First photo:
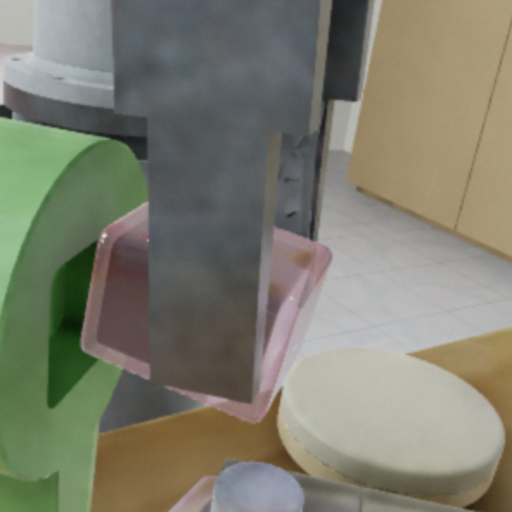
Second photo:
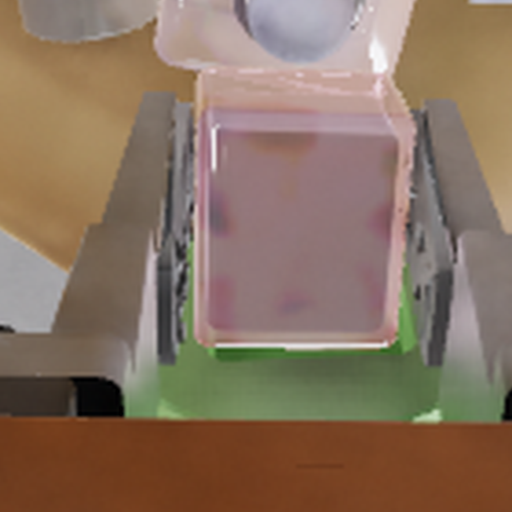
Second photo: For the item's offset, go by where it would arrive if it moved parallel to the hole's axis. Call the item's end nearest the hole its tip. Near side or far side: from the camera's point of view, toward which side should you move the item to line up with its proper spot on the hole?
Far side

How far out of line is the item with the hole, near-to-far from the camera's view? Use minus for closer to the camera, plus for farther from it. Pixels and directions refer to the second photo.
-9.2 mm

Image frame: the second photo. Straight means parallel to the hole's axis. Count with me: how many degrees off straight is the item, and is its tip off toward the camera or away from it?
7 degrees, toward the camera.

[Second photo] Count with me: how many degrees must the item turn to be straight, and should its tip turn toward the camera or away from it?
7 degrees, away from the camera.

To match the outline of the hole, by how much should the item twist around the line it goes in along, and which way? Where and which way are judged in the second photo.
Clockwise, 2°.

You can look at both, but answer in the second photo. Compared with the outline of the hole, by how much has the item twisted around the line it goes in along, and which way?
Anticlockwise, 2°.

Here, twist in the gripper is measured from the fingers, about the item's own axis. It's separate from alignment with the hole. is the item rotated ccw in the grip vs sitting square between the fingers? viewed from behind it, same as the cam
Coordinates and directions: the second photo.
yes

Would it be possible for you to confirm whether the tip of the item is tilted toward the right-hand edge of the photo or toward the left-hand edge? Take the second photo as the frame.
It is tilted toward the left-hand edge.

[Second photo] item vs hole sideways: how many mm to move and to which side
2.7 mm, right

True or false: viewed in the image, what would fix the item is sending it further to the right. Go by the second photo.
True

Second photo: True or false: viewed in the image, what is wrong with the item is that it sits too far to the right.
False
